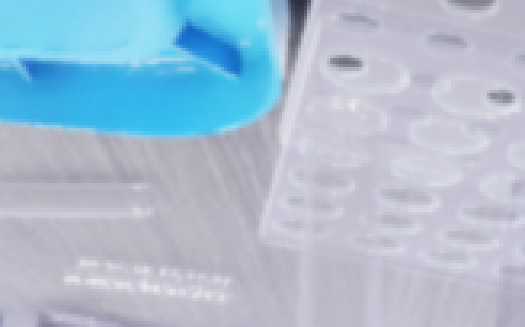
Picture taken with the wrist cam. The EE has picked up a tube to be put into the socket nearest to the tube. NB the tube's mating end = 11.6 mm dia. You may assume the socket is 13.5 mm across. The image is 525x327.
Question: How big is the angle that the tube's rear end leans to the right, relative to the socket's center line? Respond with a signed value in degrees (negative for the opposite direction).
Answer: 7
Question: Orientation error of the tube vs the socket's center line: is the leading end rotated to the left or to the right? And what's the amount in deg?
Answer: 7° left
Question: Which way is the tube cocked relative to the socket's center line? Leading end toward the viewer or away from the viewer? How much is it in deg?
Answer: 16° away
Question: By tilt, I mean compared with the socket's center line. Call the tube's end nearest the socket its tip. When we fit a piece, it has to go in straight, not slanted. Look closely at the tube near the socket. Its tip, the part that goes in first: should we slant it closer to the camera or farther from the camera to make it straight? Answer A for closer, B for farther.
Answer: A
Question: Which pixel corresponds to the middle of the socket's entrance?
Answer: (365, 74)
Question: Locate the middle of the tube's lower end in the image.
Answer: (344, 95)
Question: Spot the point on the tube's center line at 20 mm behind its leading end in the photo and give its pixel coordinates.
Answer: (342, 199)
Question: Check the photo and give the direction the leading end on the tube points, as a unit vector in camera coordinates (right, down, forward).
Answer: [0.02, -0.88, 0.47]
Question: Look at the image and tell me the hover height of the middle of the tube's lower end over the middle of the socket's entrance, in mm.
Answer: 4.5
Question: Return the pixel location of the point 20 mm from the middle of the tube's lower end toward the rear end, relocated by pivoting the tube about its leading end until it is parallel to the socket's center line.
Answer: (323, 213)
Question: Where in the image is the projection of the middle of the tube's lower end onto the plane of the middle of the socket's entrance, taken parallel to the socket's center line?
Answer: (349, 70)
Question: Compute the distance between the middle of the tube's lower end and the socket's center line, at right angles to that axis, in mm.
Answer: 2.8
